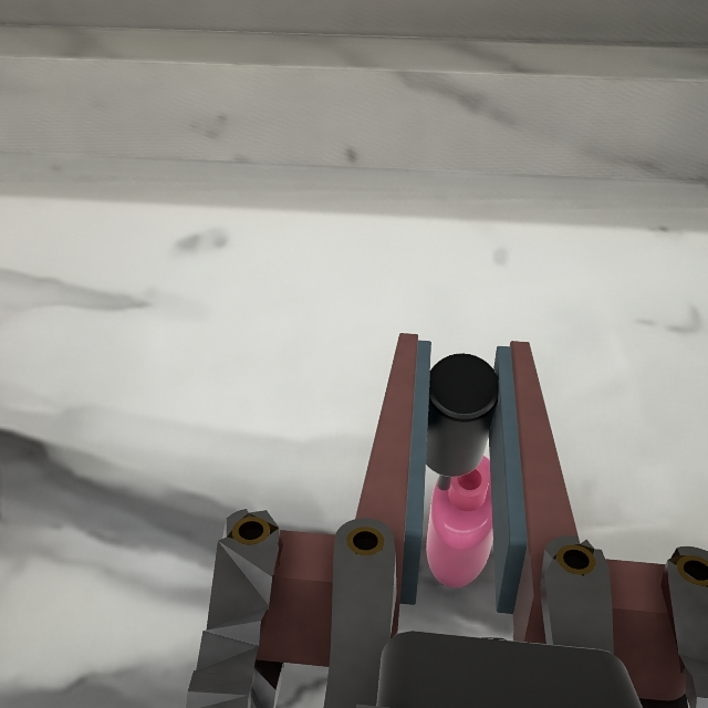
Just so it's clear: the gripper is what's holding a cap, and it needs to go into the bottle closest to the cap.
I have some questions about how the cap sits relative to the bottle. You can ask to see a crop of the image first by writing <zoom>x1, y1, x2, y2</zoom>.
<zoom>380, 430, 520, 570</zoom>
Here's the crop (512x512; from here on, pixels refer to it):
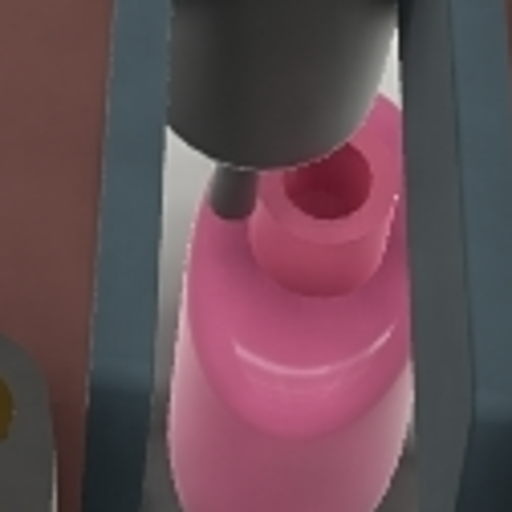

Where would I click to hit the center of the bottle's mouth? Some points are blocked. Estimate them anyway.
(326, 178)

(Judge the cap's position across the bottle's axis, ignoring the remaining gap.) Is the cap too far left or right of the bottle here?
left

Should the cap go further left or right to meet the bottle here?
right

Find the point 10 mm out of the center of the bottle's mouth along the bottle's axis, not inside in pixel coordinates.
(336, 122)

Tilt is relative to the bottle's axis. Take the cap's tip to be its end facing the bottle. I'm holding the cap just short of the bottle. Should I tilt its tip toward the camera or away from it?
Toward the camera.

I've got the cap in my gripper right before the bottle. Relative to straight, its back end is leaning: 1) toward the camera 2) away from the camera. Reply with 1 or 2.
1

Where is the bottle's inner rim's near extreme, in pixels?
(321, 219)

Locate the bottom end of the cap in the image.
(232, 197)

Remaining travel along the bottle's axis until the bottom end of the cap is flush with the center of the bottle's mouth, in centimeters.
0.10 cm

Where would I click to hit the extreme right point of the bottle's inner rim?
(372, 185)

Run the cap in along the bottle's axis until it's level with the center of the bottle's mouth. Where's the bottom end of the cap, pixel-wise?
(232, 202)

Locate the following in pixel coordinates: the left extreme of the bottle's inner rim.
(281, 171)

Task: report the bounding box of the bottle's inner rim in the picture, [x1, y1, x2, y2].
[281, 136, 372, 220]

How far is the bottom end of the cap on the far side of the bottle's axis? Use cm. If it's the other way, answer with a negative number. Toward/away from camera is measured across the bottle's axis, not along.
-0.33

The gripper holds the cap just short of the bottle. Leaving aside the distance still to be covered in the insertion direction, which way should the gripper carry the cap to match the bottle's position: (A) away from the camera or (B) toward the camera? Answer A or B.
A
